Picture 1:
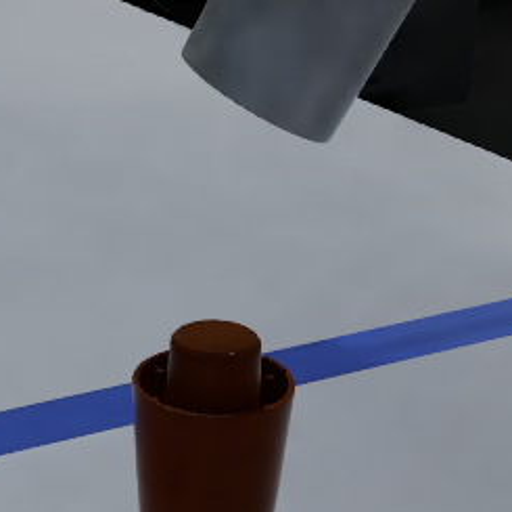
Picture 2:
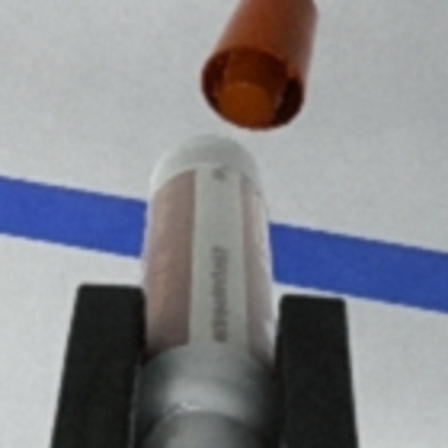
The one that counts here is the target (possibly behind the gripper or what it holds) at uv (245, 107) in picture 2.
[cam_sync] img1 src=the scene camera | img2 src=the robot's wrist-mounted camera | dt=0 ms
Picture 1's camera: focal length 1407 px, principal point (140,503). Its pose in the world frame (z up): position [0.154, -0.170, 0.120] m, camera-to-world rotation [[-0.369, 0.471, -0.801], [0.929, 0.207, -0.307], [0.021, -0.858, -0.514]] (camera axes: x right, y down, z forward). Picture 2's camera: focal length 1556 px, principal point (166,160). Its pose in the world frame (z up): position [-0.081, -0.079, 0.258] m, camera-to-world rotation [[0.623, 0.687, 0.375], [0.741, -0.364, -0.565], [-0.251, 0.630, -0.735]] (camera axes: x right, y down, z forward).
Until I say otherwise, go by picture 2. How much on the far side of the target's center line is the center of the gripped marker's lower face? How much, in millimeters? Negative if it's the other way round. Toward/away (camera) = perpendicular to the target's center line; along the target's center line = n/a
-3.3
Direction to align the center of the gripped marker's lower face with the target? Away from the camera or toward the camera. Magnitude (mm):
away, 3.3 mm
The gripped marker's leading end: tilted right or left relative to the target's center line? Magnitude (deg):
left, 6 deg
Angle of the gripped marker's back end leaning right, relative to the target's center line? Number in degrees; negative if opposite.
6
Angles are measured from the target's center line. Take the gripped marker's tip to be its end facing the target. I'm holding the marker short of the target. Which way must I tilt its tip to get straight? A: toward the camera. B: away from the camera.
A
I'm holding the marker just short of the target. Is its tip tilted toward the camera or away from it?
Away from the camera.
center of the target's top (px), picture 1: (216,335)
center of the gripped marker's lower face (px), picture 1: (254,97)
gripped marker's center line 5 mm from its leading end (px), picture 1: (280,52)
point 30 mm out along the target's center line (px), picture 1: (230,53)
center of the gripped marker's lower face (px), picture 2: (207,188)
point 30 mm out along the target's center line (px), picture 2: (203,226)
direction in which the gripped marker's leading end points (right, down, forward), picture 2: [0.03, -0.28, 0.96]
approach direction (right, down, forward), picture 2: [0.25, -0.63, 0.74]
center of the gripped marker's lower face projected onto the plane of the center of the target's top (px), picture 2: (242,90)
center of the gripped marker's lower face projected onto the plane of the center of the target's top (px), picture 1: (240,328)
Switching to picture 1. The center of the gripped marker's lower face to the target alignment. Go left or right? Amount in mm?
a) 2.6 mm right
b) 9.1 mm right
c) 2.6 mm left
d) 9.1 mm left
c
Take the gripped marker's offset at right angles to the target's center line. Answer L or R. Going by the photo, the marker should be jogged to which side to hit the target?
L
